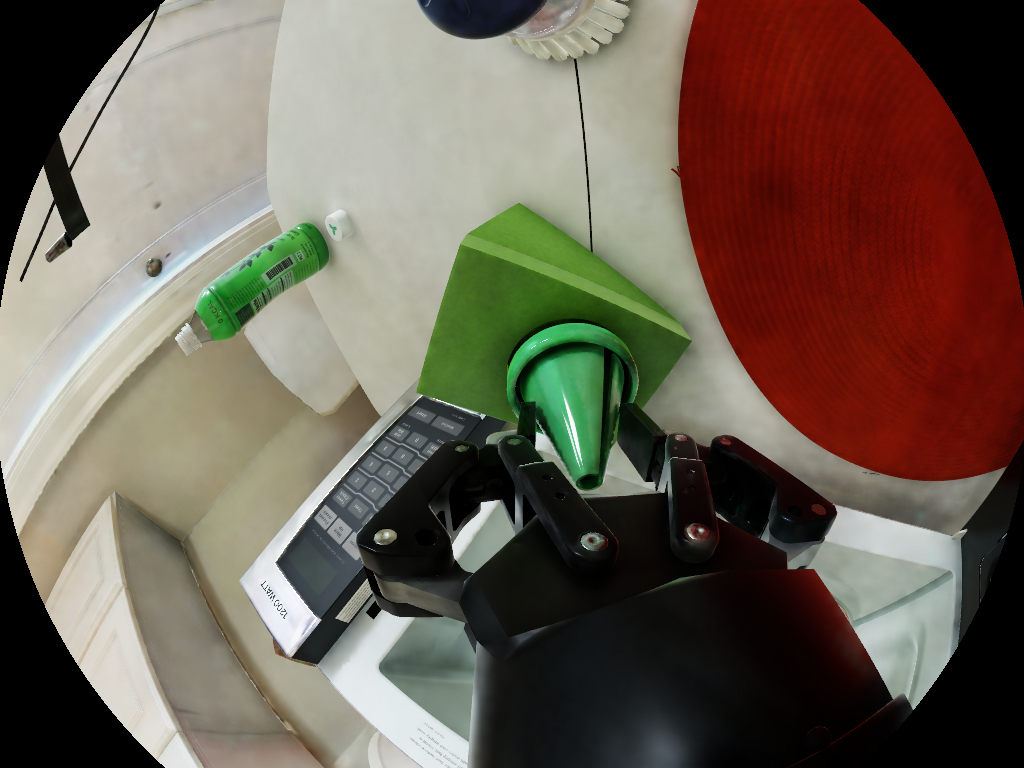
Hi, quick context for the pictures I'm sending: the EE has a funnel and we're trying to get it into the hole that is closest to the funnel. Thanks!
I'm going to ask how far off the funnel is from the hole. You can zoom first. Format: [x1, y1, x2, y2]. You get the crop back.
[450, 220, 780, 550]
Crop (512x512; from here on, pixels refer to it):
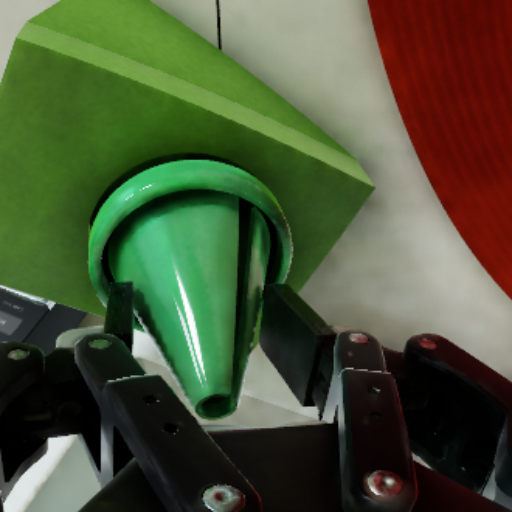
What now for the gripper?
Shift the funnel 1.1 mm left and 3.2 mm away from the camera. Then slide it straight in.
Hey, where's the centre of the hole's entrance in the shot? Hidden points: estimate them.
[184, 239]
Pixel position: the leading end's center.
[189, 248]
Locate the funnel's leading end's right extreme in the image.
[286, 232]
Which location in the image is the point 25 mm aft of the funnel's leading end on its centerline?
[197, 295]
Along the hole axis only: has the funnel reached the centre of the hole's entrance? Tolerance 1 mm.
no
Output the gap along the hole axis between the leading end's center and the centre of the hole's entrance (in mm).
10.6
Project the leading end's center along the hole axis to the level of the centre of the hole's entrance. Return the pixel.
[186, 231]
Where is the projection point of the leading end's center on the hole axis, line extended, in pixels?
[187, 256]
